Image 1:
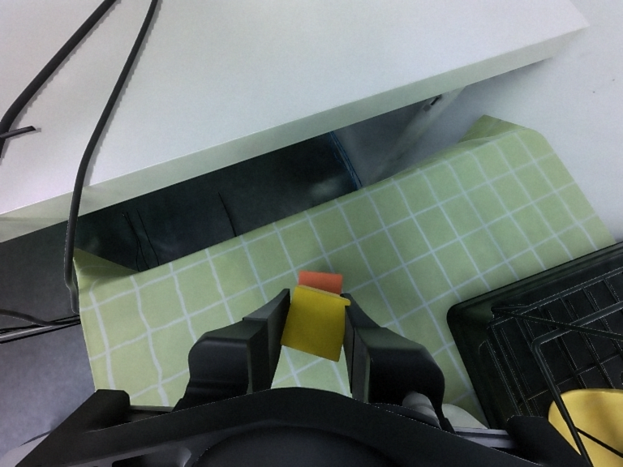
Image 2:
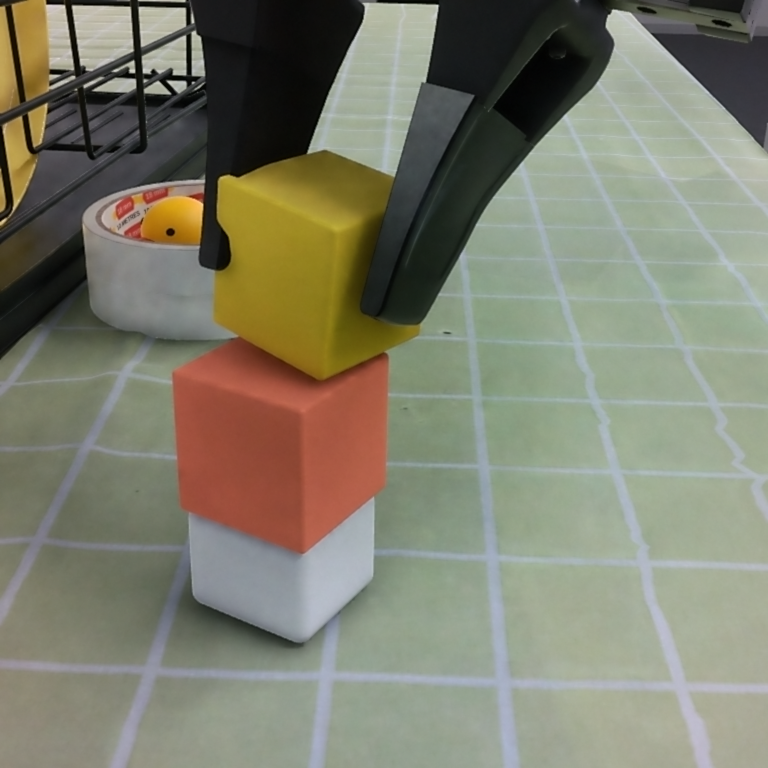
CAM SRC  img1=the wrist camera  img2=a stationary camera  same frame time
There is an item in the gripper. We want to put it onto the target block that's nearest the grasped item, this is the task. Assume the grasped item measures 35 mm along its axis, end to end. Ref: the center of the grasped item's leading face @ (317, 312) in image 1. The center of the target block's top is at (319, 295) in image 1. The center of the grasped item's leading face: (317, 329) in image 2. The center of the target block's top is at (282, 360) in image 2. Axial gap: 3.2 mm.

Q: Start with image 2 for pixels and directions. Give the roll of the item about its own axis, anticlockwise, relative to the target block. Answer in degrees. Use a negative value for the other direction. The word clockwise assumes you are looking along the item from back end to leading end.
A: -9
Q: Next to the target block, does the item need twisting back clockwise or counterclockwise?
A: counterclockwise
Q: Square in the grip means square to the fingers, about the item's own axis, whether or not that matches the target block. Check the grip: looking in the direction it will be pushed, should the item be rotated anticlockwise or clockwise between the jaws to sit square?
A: It should be rotated anticlockwise between the jaws.
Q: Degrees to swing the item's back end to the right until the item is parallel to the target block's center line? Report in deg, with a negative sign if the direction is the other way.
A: -5
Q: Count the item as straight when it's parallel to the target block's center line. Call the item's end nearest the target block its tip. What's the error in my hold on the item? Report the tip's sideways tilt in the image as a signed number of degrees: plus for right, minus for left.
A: -5°
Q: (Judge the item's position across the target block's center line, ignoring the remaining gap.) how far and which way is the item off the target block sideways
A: 8 mm right
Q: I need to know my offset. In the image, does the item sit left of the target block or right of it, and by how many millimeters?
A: Right of it, 8 mm
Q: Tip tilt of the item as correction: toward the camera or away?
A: As correction, the tip should be tilted 5° toward the camera.
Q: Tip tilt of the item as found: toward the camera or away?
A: As found, the tip is tilted 5° away from the camera.
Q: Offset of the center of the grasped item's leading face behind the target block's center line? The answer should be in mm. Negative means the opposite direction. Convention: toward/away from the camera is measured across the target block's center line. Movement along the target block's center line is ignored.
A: 10
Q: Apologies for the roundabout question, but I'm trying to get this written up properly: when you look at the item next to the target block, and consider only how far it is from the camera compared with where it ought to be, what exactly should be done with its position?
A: Move it closer to the camera
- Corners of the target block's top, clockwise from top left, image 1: (299, 270), (342, 274), (340, 321), (294, 317)
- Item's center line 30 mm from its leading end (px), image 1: (316, 320)
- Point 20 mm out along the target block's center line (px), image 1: (322, 298)
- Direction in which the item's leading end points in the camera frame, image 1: [0.05, 0.23, 0.97]
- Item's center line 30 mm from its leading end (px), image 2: (327, 206)
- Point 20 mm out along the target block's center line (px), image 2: (280, 275)
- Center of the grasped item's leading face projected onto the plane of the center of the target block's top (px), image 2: (317, 342)
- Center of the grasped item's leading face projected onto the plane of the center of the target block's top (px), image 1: (316, 312)
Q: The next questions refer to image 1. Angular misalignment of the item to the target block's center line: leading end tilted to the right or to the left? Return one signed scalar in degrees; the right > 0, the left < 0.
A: 7
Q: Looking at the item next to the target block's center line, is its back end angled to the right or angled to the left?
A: Left
